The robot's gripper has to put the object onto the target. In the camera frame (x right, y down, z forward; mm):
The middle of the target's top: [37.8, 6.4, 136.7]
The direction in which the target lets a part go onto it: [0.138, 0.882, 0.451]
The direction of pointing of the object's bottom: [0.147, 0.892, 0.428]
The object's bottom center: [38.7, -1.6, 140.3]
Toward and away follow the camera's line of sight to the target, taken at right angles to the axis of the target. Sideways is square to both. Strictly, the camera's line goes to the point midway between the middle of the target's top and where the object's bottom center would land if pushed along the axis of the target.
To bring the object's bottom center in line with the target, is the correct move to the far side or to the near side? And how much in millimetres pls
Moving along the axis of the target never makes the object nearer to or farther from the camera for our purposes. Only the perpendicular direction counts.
Near side, 7 mm
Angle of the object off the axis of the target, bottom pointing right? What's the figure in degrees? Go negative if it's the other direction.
1
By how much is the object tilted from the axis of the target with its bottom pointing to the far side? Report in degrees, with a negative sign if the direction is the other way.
-1
